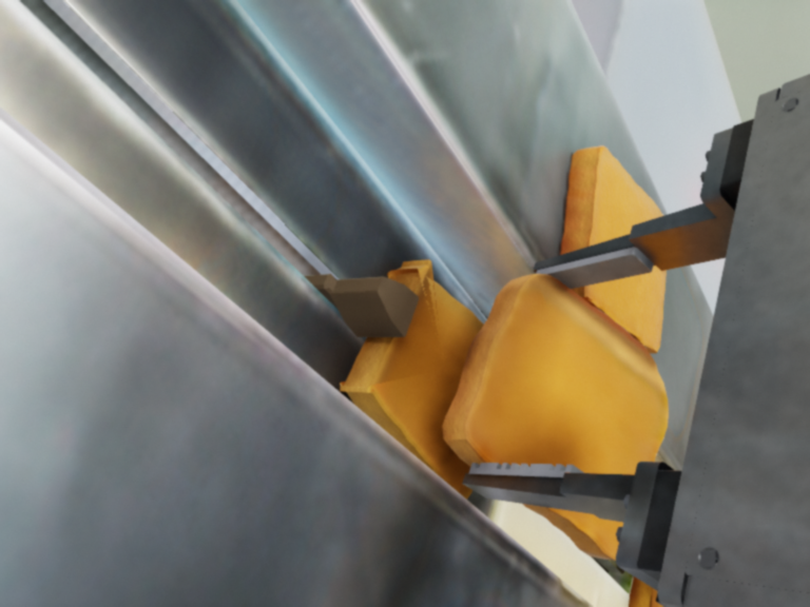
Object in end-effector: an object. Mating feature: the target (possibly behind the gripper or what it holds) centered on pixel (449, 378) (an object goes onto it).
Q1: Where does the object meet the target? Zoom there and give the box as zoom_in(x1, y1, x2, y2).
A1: zoom_in(260, 170, 690, 600)
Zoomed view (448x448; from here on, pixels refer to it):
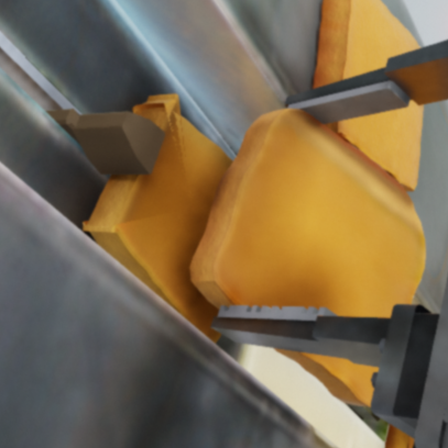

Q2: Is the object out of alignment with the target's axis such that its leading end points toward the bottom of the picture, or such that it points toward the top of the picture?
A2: down

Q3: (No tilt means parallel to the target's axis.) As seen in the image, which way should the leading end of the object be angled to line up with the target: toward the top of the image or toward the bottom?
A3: top

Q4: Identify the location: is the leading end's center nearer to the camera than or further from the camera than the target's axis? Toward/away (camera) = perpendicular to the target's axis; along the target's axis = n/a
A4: further

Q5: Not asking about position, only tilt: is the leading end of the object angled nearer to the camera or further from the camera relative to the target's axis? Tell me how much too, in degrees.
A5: further, 17 degrees

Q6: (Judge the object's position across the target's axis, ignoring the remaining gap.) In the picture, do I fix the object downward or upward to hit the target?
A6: Fix it upward in the picture.

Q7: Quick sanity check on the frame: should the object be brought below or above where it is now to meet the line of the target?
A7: Above

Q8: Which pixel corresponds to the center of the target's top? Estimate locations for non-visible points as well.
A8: (197, 217)

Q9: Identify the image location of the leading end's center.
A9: (307, 250)

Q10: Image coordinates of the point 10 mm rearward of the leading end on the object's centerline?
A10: (329, 249)

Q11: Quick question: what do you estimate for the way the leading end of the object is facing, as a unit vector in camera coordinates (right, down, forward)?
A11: [-0.60, 0.15, 0.79]

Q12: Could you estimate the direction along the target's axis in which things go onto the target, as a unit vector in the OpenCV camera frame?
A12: [-0.80, 0.03, 0.60]

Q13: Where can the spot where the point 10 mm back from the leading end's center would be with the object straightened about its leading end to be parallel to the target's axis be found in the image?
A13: (333, 252)

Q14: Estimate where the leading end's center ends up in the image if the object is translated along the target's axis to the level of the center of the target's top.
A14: (232, 246)
